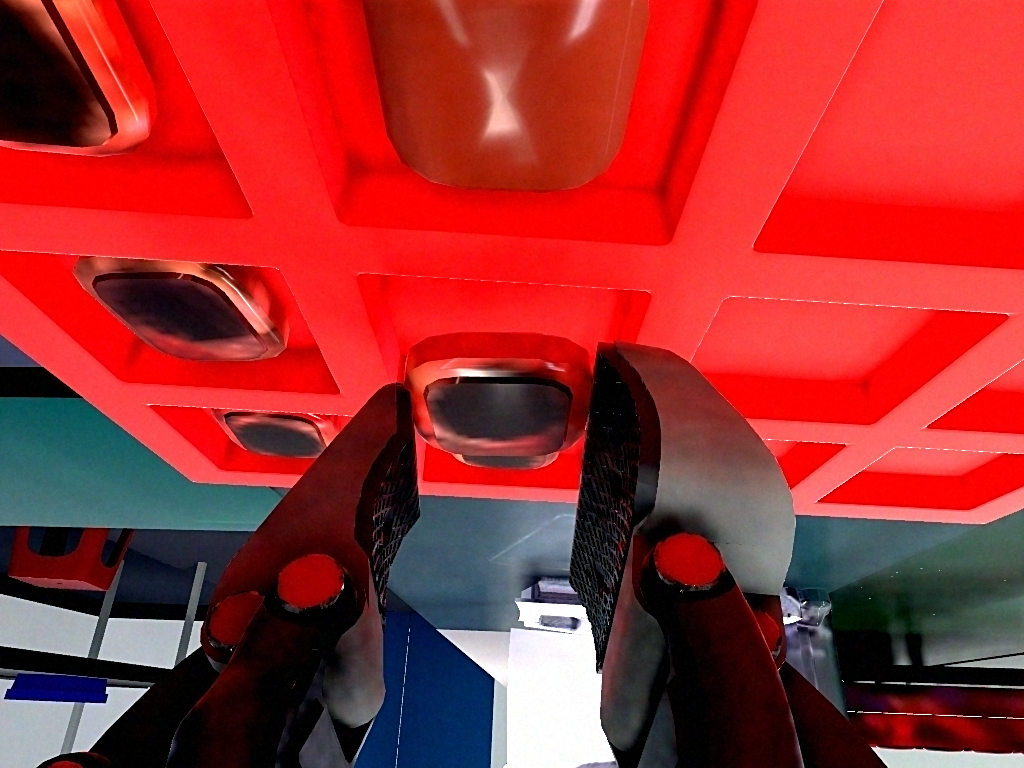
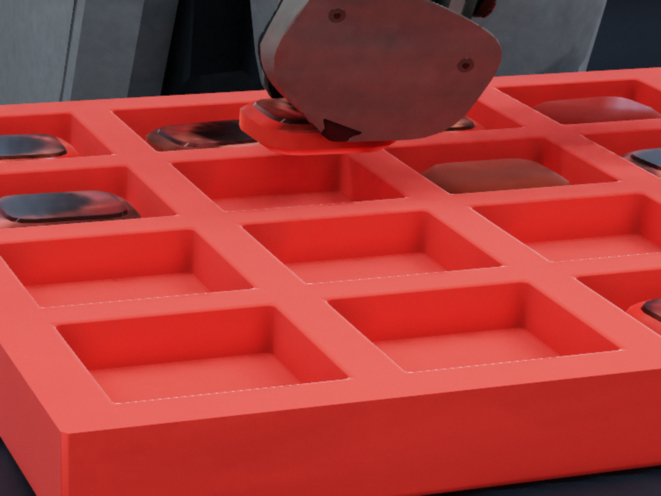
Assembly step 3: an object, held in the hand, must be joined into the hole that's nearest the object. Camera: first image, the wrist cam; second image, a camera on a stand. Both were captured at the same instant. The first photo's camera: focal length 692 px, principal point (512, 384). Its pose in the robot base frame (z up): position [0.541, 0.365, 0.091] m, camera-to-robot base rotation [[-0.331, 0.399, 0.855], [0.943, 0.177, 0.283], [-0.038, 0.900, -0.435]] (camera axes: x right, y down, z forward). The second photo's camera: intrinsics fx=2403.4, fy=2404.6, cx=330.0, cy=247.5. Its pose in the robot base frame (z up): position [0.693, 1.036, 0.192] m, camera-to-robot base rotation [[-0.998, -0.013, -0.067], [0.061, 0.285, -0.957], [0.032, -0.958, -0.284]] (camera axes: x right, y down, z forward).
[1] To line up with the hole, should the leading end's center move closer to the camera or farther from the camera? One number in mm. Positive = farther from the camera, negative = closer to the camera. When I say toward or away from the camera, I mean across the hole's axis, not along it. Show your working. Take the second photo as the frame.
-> The second photo: leading end at (316, 141), hole at (286, 179)
The first photo: leading end at (500, 377), hole at (504, 354)
Let g be the gap along the axis, d the offset away from the second photo's camera, and s the offset to the right in the second photo
s ≈ 8.1 mm
In the second photo it looks 10.4 mm out along the axis: 0.97 g + 0.26 d = 10.4
In the first photo it looks -0.5 mm across the axis (right is positive): -0.94 d + 0.35 s = -0.5
Solving: g = 9.8 mm, d = 3.5 mm
Answer: -3.5

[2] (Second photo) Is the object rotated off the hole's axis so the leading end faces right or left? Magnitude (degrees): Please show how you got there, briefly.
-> Leading end at (316, 141)
10 mm back along its center line: (319, 106)
If it were straight, that would be at (318, 106)
The difference has a component of 1.4 px right
At about 3.68 px/mm, that's 1.4 / 3.68 = 0.4 mm
Its tail end leans asin(0.4 / 10) = 2° that way, so its leading end points left
Answer: 2 degrees left

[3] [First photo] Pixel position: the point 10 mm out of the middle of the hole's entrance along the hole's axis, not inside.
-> (501, 398)

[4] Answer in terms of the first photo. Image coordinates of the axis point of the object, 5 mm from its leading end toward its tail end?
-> (499, 401)

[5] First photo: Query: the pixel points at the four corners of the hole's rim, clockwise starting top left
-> (354, 274), (658, 289), (610, 411), (393, 401)

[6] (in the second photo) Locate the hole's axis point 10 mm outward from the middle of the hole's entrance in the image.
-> (287, 143)

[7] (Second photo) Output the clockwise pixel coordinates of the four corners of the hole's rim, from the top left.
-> (164, 161), (341, 150), (412, 197), (225, 210)

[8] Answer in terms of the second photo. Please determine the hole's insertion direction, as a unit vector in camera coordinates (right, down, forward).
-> [-0.03, 0.96, 0.28]

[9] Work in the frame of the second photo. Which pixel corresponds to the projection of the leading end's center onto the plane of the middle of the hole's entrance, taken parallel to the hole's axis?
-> (315, 176)

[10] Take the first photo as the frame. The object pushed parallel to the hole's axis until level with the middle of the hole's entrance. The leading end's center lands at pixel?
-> (502, 332)
